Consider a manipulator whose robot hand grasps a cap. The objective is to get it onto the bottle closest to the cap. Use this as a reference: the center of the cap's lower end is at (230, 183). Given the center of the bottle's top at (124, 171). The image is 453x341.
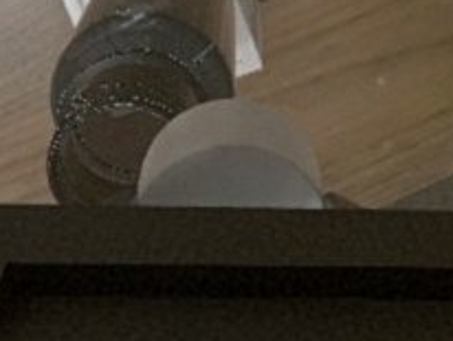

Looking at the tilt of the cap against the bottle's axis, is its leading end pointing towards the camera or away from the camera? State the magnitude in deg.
away, 5°

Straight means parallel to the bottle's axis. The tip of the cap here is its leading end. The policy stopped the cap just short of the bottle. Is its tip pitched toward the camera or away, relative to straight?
Its tip is pitched away from the camera.
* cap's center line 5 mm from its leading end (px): (230, 197)
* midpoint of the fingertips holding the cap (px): (224, 209)
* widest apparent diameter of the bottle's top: 157 px
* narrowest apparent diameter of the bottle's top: 139 px
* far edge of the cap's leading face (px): (217, 265)
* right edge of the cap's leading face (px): (318, 192)
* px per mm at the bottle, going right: 4.7
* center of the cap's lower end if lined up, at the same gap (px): (120, 183)
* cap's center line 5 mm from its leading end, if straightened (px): (229, 199)
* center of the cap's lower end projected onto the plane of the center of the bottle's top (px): (230, 171)
